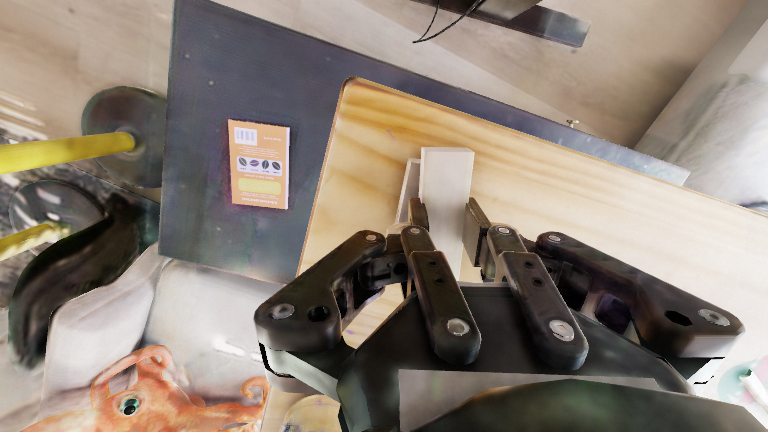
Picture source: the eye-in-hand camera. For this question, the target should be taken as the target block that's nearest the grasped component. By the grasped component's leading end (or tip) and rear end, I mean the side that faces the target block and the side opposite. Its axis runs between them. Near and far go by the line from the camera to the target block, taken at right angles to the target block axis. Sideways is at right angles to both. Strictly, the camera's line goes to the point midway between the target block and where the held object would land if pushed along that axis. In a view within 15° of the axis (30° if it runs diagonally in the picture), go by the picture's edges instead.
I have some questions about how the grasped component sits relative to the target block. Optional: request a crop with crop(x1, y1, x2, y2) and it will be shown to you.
crop(300, 80, 590, 370)
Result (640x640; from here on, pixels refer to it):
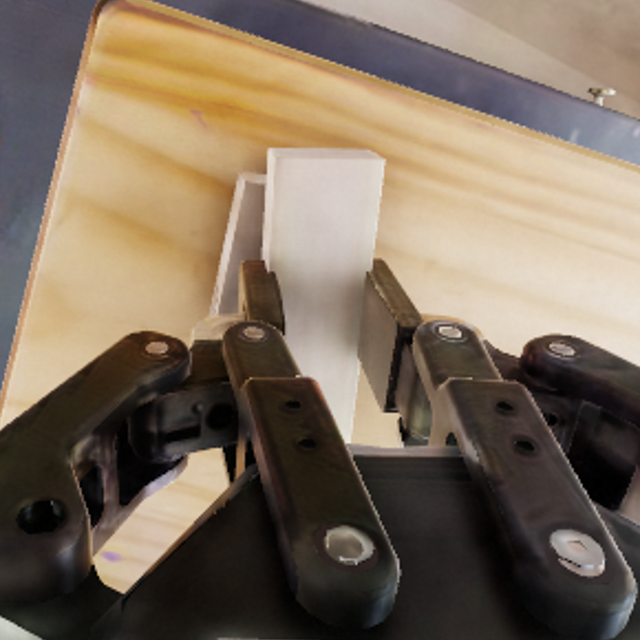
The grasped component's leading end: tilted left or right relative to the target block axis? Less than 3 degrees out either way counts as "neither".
neither
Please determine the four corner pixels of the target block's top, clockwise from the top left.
[244, 179], [342, 196], [274, 451], [189, 439]
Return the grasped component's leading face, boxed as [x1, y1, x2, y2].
[251, 147, 369, 418]
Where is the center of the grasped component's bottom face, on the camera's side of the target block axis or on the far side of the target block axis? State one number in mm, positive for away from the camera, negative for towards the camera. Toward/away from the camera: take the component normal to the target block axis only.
-4
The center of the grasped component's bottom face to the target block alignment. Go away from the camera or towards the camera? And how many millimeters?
Away, 4 mm
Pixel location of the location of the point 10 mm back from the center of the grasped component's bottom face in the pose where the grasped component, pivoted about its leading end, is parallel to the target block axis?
[313, 307]
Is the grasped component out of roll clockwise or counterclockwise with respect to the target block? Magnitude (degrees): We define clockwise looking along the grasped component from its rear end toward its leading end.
Counterclockwise, 9 degrees
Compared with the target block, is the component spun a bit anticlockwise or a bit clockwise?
anticlockwise
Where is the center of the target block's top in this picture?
[260, 326]
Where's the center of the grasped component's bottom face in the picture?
[306, 293]
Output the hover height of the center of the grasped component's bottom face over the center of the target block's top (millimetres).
1 mm
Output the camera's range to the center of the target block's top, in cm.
18.2 cm
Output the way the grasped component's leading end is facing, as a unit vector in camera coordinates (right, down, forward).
[0.01, -0.36, 0.93]
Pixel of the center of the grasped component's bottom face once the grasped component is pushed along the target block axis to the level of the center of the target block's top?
[305, 291]
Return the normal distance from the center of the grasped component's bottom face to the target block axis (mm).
15 mm
